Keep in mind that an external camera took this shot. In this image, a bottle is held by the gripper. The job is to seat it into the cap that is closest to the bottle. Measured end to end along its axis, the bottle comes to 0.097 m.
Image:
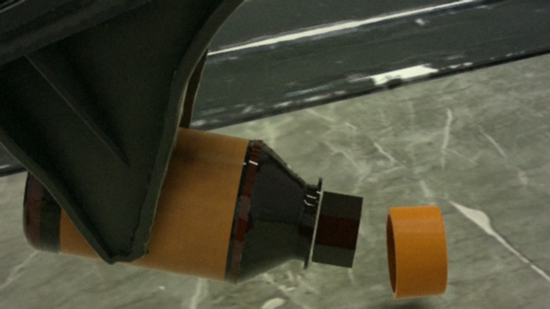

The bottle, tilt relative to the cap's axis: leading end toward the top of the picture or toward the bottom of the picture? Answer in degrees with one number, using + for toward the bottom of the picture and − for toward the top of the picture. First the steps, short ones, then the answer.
Leading end at (357, 231)
50 mm back along its center line: (192, 202)
If it were straight, that would be at (190, 241)
The difference has a component of 39.5 px toward the top of the picture
At about 3.36 px/mm, that's 39.5 / 3.36 = 11.8 mm
Its back end leans asin(11.8 / 50) = 14° that way, so its leading end points toward the bottom of the picture
=> 14
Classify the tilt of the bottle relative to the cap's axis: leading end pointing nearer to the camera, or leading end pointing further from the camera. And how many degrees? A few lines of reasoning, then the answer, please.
If it were straight, the bottle would be seen about 86° from end-on
It's seen about 88° from end-on
Its back end leans 88 - 86 = 2° further from the camera, so its leading end points nearer to the camera
=> 2° nearer
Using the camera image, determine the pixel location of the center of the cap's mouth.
(391, 253)
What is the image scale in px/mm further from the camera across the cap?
0.3
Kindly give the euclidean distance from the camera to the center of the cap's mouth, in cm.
45.0 cm
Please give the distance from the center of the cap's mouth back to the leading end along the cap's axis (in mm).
10.9
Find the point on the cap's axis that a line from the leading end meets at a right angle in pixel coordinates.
(356, 255)
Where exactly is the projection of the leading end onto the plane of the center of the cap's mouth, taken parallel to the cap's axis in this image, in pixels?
(394, 229)
